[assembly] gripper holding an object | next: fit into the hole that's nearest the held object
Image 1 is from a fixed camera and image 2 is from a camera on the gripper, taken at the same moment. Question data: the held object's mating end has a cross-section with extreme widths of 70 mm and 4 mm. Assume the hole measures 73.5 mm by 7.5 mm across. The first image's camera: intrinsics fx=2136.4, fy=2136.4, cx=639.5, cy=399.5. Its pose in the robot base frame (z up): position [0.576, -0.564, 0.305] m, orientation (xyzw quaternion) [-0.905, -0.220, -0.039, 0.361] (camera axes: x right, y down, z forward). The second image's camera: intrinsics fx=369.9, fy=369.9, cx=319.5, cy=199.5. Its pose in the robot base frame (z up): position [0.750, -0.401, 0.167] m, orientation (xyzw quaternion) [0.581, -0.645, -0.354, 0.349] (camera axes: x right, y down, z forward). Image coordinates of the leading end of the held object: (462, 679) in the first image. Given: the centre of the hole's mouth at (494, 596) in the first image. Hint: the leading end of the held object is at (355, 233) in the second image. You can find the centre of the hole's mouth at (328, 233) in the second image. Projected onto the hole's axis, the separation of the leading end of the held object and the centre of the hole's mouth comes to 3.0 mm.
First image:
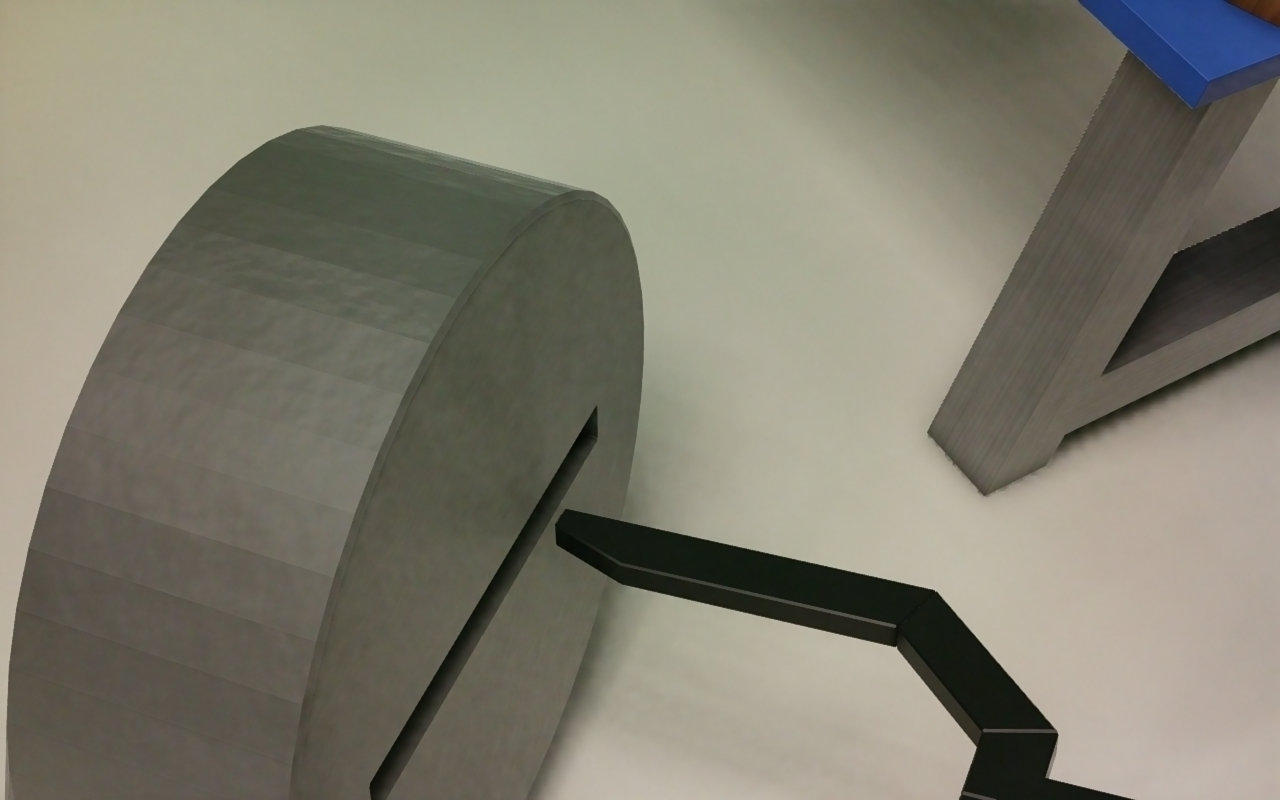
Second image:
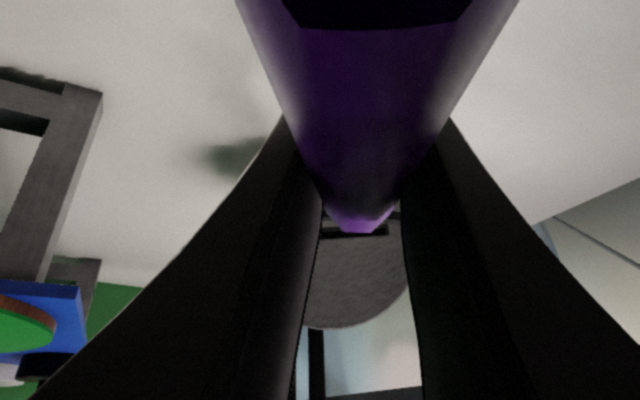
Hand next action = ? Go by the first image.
Tilt the object's back end 3.7° down in the image and 3.0° away from the camera, pivoting on its leading end. Twist it 6.4° counterclockwise, as seen from its back end. Shift the object 11.7 mm up in the image and 11.4 mm away from the camera. Then guide it straight in.
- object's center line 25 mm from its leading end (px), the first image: (642, 724)
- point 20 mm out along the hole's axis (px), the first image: (630, 638)
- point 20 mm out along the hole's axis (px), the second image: (326, 226)
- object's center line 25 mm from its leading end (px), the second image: (355, 228)
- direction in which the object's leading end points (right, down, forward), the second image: [0.09, 0.20, 0.98]
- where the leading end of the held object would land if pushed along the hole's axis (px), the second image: (355, 234)
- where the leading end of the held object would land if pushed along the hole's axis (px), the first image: (441, 672)
